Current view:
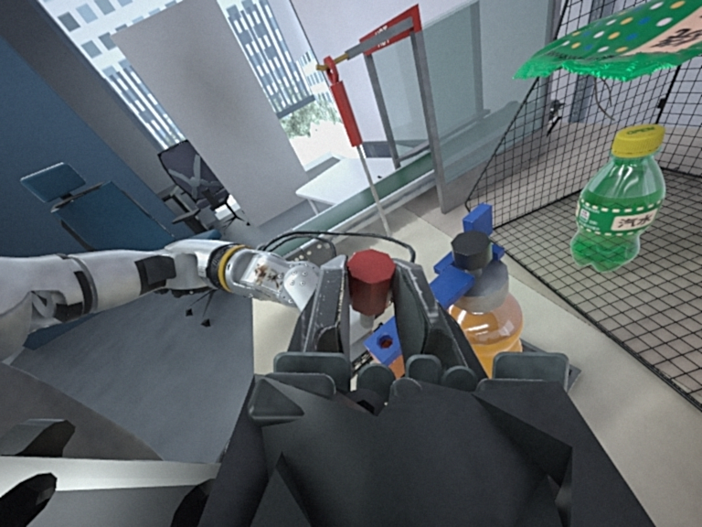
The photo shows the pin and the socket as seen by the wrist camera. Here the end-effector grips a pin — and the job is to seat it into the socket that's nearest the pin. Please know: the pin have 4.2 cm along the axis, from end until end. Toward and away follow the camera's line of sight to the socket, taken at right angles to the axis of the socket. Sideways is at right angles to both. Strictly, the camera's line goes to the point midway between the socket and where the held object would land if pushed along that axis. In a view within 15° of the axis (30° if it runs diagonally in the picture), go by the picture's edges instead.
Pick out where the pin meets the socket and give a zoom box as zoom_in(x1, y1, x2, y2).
zoom_in(300, 270, 420, 390)
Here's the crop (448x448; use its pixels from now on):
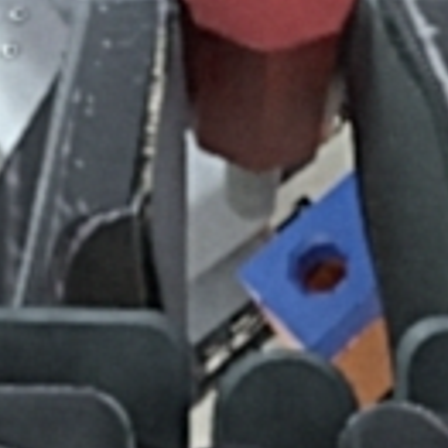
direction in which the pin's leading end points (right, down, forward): [0.00, 0.71, 0.70]
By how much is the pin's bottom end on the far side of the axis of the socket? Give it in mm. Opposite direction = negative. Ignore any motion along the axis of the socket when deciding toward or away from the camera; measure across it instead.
-3.8
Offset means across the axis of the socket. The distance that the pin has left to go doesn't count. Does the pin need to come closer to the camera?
No.
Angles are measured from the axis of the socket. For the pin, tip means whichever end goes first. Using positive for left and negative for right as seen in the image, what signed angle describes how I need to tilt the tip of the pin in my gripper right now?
-19°
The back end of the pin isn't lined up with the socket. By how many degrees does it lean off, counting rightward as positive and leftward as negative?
+19°
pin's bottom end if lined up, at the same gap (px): (267, 171)
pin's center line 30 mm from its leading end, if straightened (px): (158, 59)
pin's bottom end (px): (248, 208)
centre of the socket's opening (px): (319, 264)
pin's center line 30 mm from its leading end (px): (261, 59)
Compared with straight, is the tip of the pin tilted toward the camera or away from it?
The tip is tilted 12° away from the camera.
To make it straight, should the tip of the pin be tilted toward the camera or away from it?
The tip should be tilted 12° toward the camera.
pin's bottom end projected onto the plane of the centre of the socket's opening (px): (304, 300)
